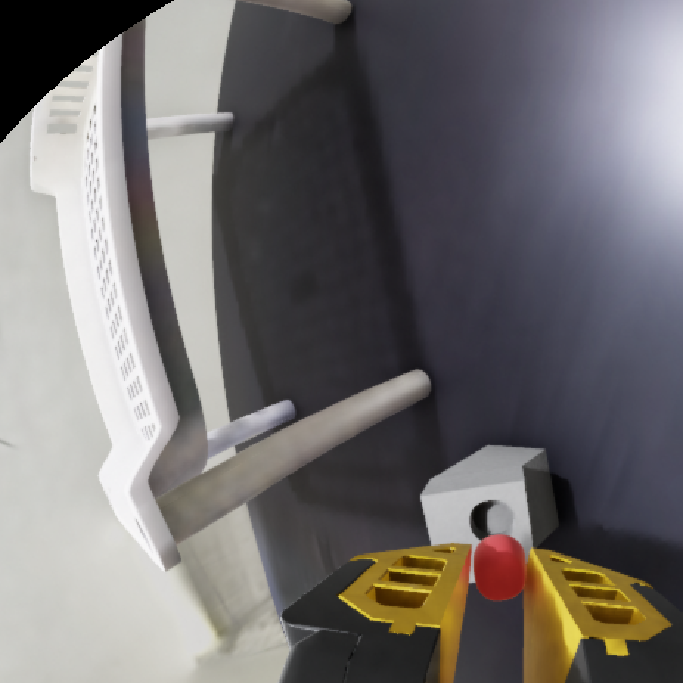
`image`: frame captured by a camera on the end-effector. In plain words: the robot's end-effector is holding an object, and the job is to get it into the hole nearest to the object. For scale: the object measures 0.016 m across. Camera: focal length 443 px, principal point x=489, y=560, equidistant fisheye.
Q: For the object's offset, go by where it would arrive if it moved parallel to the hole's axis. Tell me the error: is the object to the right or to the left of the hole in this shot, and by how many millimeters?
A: To the right, 3.0 millimeters
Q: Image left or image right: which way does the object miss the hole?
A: Image right
